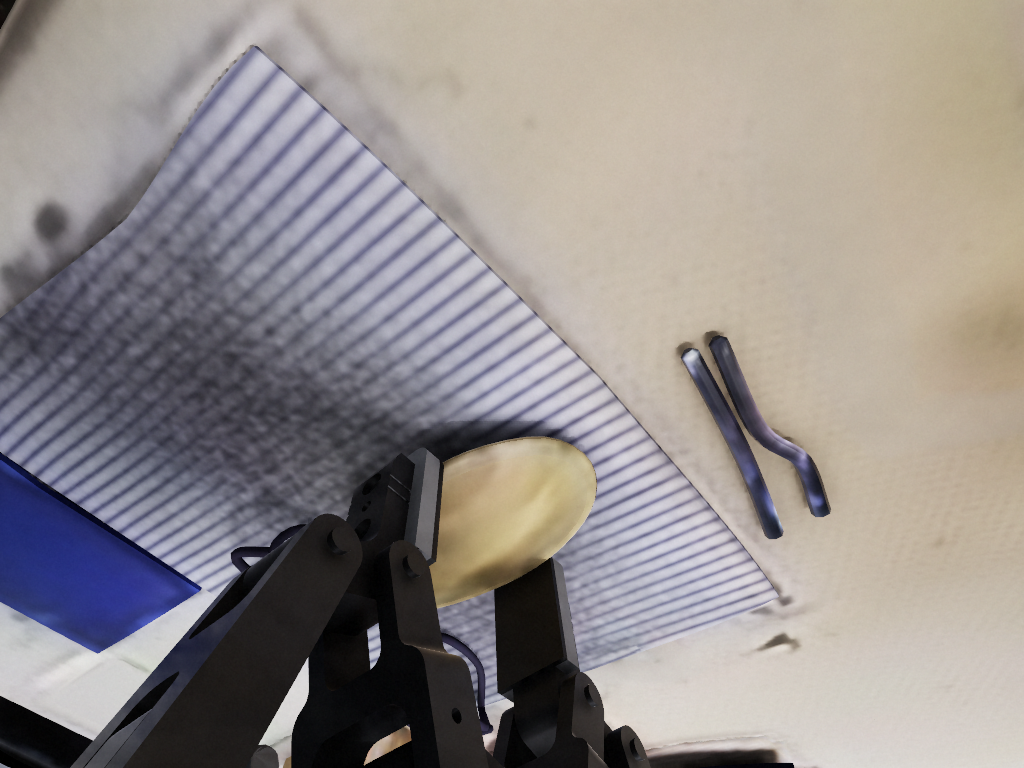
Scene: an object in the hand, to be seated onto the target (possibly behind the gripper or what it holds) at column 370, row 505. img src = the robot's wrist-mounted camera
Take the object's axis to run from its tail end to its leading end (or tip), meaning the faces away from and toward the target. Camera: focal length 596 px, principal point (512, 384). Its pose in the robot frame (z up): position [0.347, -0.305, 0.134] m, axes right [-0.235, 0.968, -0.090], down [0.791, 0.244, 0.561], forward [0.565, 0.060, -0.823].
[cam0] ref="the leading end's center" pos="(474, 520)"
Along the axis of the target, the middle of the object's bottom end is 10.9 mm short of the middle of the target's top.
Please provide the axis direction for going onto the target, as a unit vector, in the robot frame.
[0.00, 0.00, -1.00]
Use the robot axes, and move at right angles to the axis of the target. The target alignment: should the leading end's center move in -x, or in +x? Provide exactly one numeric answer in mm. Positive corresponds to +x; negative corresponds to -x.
16.5
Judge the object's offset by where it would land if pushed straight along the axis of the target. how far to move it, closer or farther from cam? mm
farther, 18.0 mm
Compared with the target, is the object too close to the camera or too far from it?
Too close
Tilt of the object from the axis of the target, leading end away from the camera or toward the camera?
Away
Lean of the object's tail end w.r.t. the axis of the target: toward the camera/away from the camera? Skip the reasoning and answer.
Toward
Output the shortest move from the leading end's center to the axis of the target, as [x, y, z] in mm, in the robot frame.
[16.5, -32.7, 0.0]
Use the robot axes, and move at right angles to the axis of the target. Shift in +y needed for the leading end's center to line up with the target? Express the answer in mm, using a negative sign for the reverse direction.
-32.7
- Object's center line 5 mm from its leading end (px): (476, 531)
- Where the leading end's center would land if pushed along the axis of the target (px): (479, 494)
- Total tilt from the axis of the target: 15°
